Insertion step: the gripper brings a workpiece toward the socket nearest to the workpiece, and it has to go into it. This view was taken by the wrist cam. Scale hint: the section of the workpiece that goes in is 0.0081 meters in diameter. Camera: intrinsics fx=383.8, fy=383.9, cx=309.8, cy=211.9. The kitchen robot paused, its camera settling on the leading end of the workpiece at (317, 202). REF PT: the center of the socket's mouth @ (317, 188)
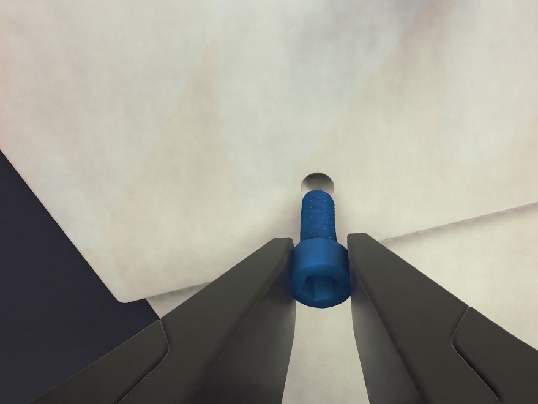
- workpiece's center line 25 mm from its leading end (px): (320, 277)
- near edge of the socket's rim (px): (316, 173)
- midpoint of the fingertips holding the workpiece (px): (326, 248)
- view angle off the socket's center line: 28°
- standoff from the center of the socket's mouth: 10.5 mm

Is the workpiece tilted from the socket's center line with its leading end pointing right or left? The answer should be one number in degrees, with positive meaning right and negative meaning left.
-1

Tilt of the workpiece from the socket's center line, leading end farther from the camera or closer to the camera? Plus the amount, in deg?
closer, 5°

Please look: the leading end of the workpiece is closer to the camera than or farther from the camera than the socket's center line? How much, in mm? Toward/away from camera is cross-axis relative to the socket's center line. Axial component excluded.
closer, 1.6 mm

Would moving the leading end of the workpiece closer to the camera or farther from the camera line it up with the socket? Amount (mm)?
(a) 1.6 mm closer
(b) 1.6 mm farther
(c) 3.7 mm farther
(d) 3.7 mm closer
b

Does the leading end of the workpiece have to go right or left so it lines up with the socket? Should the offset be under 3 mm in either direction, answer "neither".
neither
